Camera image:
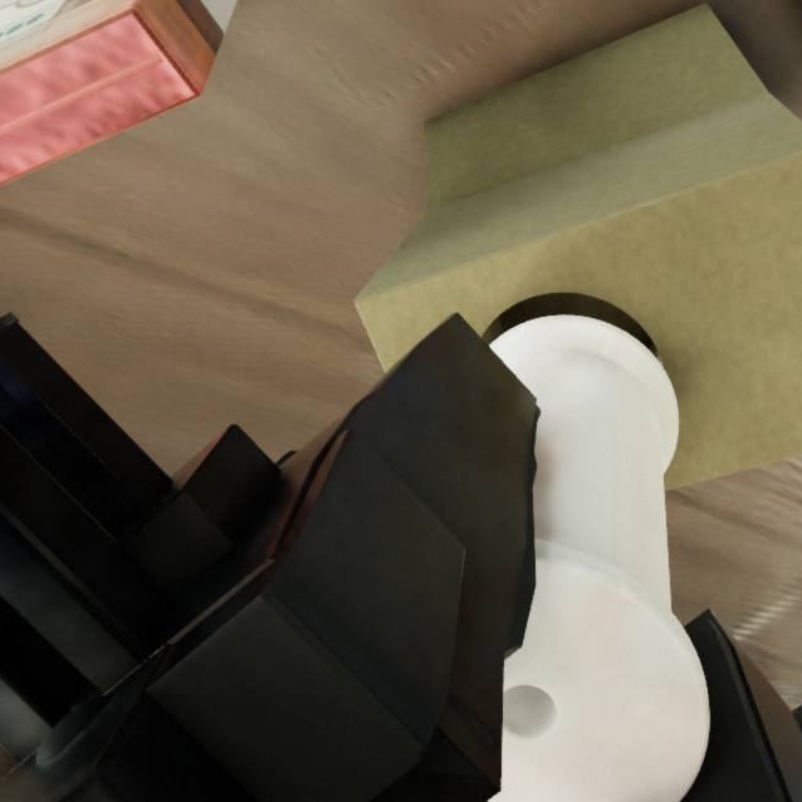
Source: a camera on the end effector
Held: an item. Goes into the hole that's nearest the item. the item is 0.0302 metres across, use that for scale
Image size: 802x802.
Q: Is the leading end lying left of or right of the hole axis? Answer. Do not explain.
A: right
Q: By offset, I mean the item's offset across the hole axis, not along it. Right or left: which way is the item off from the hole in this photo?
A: It's off to the right.
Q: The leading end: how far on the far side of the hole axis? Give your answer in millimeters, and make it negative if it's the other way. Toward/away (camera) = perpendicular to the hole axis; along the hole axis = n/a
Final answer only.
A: -3
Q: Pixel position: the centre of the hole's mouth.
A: [566, 384]
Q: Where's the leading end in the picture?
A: [569, 414]
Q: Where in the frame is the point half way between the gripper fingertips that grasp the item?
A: [542, 556]
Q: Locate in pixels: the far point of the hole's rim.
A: [554, 470]
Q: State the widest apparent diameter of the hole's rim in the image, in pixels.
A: 197 px
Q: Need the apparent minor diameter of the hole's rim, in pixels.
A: 178 px
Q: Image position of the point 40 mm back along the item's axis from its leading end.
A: [539, 625]
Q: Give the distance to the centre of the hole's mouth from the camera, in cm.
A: 13.9 cm
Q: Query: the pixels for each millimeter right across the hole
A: 6.4
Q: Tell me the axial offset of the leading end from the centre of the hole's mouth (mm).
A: 14 mm
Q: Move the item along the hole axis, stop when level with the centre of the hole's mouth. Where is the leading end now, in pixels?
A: [575, 369]
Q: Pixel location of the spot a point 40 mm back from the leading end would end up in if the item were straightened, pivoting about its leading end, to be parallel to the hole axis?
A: [540, 625]
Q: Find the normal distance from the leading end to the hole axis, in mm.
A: 3 mm
